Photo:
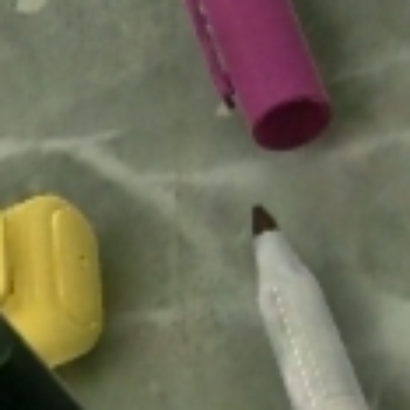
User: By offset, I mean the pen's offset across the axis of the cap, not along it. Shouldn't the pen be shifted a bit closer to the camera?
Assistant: Yes

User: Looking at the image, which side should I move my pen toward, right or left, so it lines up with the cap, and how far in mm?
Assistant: Right, 8 mm

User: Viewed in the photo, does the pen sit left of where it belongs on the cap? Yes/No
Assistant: Yes

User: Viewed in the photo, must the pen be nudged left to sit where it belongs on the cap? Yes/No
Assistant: No
